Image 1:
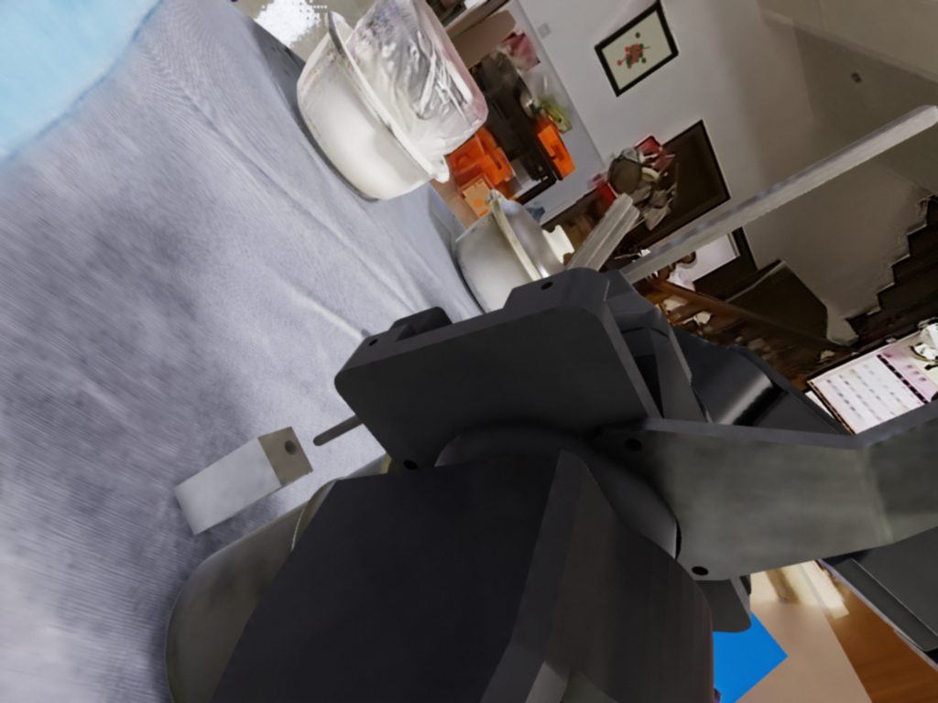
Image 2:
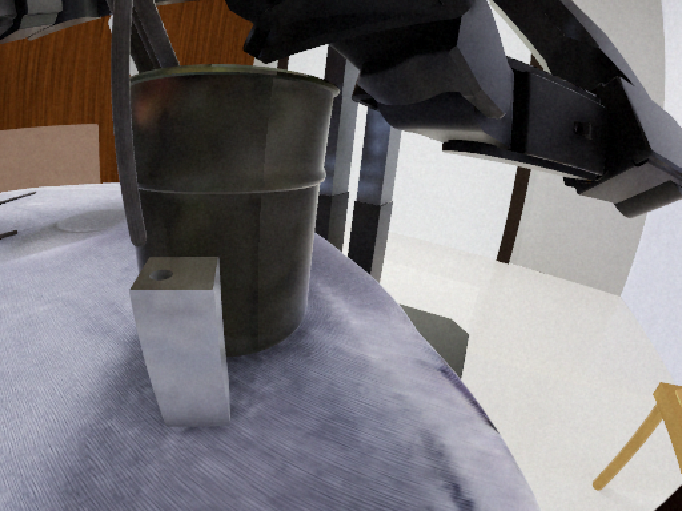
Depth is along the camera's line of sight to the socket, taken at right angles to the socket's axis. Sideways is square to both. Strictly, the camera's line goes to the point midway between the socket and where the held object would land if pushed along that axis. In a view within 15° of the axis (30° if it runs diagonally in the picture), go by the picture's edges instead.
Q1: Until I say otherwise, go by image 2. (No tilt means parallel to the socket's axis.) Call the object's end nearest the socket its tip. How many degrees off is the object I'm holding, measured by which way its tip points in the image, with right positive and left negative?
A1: 7°
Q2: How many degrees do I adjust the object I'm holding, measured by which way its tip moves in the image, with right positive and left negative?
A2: -7°
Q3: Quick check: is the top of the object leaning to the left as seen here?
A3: Yes.
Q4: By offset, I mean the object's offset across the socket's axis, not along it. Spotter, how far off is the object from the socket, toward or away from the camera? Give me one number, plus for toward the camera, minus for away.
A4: -4 mm
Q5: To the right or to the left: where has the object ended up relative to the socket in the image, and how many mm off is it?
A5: To the left, 5 mm
